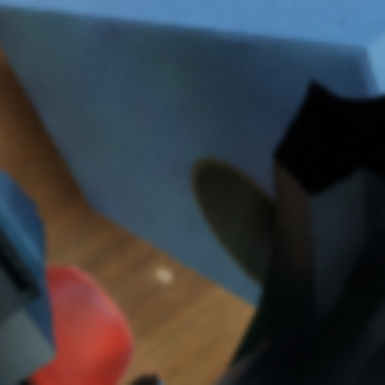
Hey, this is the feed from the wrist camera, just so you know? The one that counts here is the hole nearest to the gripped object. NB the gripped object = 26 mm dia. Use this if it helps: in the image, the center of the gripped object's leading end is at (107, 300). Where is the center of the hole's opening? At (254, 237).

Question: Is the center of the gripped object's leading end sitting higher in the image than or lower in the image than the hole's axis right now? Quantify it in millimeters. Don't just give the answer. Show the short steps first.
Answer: Leading end at (107, 300), hole at (254, 237)
Gap along the axis ≈ 26.2 mm
Pushed straight in, it lands at (241, 196)
Its miss has a component of 40.4 px up in the image
Scale that way ≈ 6.46 px/mm
Offset = 40.4 / 6.46 = 6.3 mm
So: 6.3 mm higher
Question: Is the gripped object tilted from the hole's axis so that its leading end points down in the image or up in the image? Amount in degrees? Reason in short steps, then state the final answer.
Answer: Leading end at (107, 300)
10 mm back along its center line: (53, 344)
If it were straight, that would be at (52, 343)
The difference has a component of 1.1 px down in the image
At about 7.11 px/mm, that's 1.1 / 7.11 = 0.2 mm
Its tail end leans asin(0.2 / 10) = 1° that way, so its leading end points up in the image
So: 1° up
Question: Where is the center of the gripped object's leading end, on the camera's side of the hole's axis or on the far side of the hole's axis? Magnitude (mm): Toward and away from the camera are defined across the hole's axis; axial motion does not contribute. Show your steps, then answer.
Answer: Leading end at (107, 300), hole at (254, 237)
Gap along the axis ≈ 26.2 mm
Pushed straight in, it lands at (241, 196)
Its miss has a component of 15.8 px towards the camera
Scale that way ≈ 2.41 px/mm
Offset = 15.8 / 2.41 = 6.6 mm
So: 6.6 mm to the camera's side
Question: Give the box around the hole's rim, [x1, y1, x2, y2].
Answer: [195, 164, 321, 307]
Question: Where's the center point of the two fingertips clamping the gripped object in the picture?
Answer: (37, 333)
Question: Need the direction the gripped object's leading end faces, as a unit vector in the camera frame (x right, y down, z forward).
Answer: [0.77, -0.59, 0.24]
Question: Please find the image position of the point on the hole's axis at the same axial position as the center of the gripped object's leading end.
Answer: (128, 338)
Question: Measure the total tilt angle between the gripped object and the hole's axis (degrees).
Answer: 1
